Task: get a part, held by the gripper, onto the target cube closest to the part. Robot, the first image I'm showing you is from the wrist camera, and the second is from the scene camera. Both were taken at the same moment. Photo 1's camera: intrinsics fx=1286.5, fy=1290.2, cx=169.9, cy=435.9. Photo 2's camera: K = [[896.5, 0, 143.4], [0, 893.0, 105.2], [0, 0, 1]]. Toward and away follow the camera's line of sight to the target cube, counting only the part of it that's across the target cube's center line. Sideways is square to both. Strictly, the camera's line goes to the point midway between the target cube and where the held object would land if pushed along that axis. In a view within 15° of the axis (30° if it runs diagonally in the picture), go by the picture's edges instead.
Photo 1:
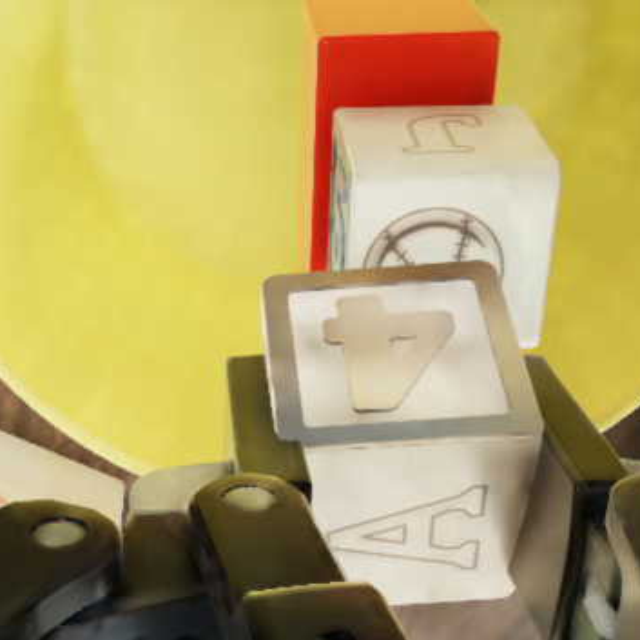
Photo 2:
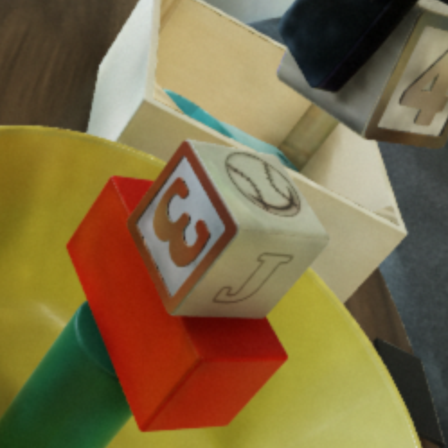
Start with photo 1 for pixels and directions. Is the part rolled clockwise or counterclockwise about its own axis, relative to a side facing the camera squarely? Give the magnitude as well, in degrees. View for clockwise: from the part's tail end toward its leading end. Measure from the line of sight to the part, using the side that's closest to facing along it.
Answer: 10° clockwise
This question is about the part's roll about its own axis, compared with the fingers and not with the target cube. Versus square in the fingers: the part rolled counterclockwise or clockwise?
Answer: Counterclockwise
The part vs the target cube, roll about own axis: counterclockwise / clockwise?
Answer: Counterclockwise
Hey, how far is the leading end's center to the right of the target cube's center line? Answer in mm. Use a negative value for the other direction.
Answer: -13.6
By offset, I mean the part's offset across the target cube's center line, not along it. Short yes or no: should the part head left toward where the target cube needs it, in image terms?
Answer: No
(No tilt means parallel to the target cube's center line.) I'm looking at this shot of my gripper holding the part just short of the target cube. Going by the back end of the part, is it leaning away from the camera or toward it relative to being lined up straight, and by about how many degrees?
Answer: Away from the camera, 14°
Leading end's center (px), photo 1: (373, 354)
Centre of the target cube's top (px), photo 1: (448, 264)
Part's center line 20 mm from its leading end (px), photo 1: (394, 463)
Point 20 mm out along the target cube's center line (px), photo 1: (471, 324)
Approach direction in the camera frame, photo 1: [0.03, -0.52, 0.85]
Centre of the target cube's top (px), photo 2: (259, 187)
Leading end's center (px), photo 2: (356, 114)
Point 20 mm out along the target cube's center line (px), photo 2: (308, 125)
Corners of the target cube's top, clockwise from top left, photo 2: (184, 135), (276, 152), (334, 239), (239, 229)
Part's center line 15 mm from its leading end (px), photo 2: (384, 56)
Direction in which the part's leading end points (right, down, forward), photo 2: [-0.36, 0.88, 0.30]
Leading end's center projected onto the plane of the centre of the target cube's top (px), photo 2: (295, 187)
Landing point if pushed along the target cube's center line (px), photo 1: (355, 278)
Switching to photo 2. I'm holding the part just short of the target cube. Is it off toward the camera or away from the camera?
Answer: It's off away from the camera.
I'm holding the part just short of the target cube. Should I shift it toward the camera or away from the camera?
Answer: I should shift it toward the camera.
